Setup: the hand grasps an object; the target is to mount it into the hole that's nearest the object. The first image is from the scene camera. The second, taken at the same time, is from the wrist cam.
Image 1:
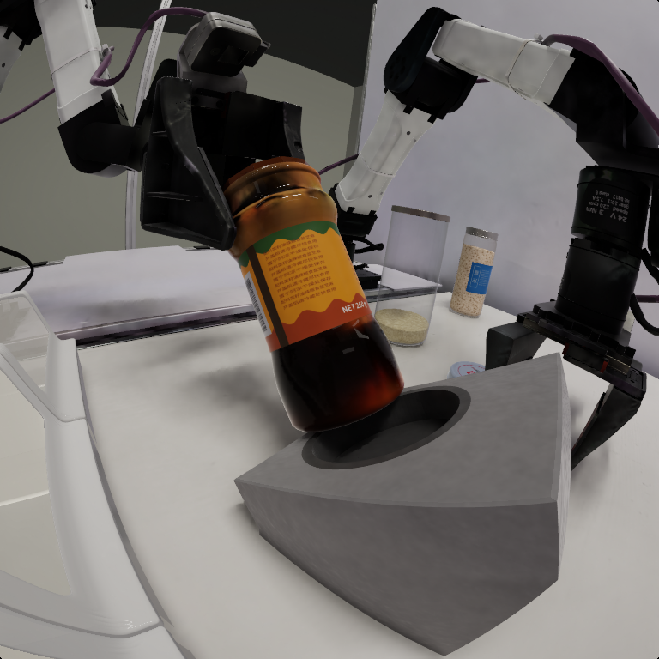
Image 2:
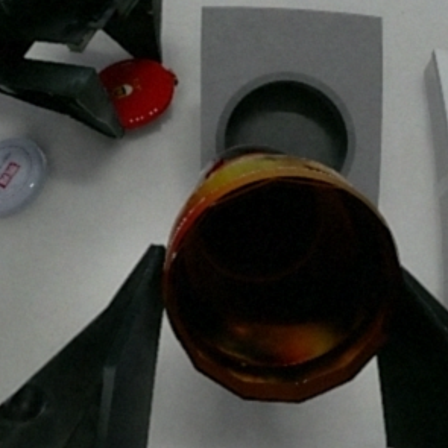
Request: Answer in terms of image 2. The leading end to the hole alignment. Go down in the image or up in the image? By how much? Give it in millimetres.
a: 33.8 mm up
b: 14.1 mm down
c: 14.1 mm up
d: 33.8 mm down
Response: a
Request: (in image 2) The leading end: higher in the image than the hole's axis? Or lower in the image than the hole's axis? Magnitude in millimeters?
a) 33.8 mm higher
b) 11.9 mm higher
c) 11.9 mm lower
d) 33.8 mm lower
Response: d
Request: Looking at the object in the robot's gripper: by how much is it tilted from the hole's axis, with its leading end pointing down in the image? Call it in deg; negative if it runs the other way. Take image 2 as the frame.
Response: -0.9
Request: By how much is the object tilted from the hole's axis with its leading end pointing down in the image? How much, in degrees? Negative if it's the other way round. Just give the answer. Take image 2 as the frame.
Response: -0.9
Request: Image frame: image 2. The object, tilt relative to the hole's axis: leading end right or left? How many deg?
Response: right, 0.3 deg
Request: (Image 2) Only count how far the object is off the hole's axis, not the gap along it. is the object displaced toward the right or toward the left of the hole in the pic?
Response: toward the left
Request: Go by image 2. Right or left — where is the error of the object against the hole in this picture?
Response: Left
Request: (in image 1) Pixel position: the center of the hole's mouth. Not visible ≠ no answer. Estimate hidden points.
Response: (384, 421)
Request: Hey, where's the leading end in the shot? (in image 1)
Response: (350, 408)
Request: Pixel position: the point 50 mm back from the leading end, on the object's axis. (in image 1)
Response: (317, 324)
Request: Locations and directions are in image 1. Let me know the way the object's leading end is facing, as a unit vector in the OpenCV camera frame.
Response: [0.36, 0.93, -0.02]
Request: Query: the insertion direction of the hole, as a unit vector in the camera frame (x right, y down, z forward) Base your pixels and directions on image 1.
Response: [0.35, 0.94, 0.00]
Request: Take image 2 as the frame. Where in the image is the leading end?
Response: (252, 203)
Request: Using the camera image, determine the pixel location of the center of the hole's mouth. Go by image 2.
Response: (287, 142)
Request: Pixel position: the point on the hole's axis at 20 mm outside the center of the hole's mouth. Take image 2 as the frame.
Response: (293, 143)
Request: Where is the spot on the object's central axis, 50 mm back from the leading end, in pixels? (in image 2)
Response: (260, 223)
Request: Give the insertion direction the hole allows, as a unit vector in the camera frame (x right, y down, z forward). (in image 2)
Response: [-0.06, -0.26, 0.96]
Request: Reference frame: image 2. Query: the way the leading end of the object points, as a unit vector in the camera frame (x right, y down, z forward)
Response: [-0.05, -0.27, 0.96]
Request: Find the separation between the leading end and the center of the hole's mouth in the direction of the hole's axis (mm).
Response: 1.8 mm
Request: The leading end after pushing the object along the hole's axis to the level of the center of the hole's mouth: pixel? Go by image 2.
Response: (252, 202)
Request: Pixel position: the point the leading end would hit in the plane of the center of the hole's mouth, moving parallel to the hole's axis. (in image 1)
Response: (351, 411)
